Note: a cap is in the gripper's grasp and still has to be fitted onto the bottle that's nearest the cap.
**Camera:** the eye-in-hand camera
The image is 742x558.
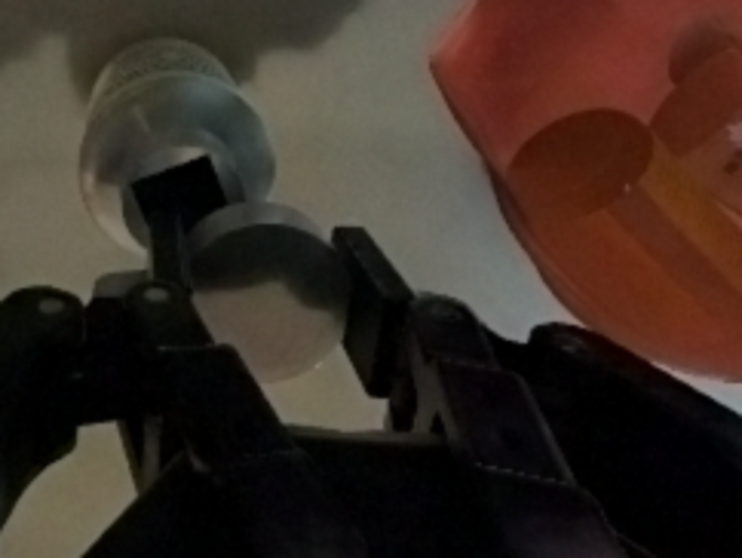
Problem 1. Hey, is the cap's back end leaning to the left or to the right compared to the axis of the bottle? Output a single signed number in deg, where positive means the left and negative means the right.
0

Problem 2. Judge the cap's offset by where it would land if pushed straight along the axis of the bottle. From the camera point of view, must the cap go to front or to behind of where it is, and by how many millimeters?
To front, 16.5 mm

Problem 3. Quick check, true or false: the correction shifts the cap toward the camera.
True
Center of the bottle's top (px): (183, 205)
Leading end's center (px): (253, 279)
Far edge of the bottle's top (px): (199, 258)
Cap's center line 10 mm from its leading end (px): (261, 300)
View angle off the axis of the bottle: 24 deg
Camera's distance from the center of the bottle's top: 17.4 cm
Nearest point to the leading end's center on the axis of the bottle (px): (188, 230)
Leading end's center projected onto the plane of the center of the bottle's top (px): (243, 250)
